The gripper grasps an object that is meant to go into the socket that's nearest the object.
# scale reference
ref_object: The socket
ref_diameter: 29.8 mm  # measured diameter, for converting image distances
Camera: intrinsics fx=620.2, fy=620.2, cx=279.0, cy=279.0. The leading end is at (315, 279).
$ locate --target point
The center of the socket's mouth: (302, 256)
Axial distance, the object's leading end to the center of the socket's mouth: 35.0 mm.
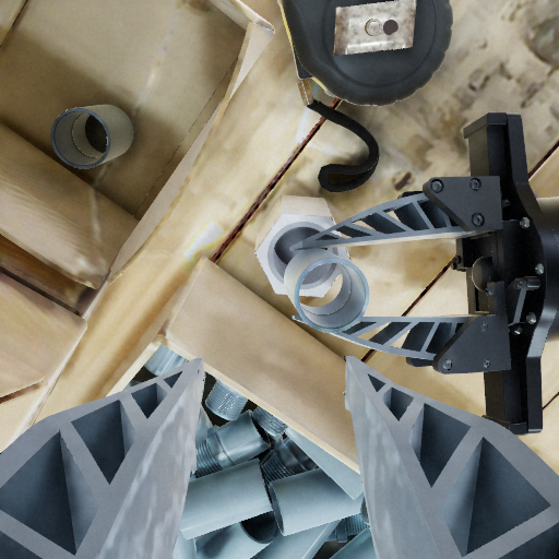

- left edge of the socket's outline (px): (273, 260)
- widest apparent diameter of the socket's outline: 60 px
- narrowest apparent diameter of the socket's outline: 57 px
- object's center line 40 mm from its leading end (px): (328, 292)
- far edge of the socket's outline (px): (307, 284)
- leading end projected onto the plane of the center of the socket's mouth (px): (311, 258)
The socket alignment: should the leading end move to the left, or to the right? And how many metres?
left, 0.0040 m
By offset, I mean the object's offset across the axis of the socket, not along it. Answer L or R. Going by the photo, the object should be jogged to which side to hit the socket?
L
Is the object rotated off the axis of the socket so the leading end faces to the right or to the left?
left
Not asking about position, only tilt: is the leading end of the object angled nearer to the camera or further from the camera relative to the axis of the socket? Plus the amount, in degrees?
further, 10 degrees
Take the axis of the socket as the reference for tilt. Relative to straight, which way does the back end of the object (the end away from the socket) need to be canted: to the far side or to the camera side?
Far side
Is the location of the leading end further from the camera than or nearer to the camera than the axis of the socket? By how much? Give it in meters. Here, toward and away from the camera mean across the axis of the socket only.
further, 0.0018 m
